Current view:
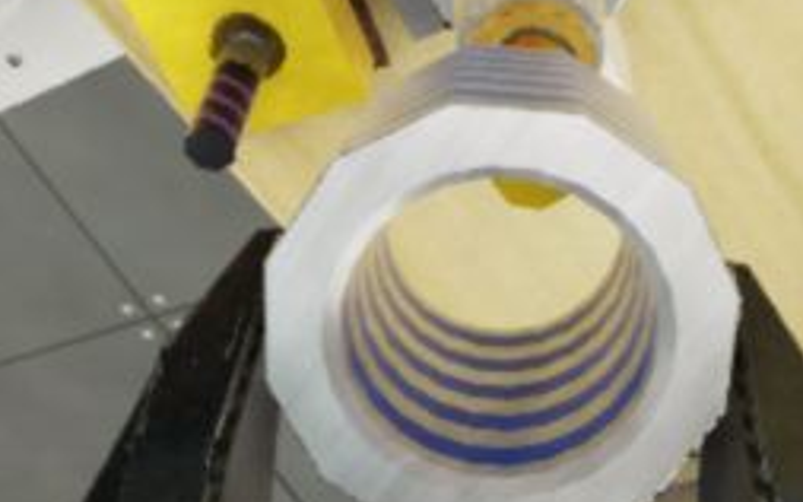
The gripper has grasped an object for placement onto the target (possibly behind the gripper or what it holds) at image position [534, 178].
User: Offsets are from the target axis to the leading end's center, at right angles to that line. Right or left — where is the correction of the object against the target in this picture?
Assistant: Right
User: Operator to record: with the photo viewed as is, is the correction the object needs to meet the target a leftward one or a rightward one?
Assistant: Rightward
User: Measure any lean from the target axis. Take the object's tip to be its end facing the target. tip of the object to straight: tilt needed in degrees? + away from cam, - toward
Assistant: -21°
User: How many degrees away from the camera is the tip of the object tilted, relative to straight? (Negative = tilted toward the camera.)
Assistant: 21°
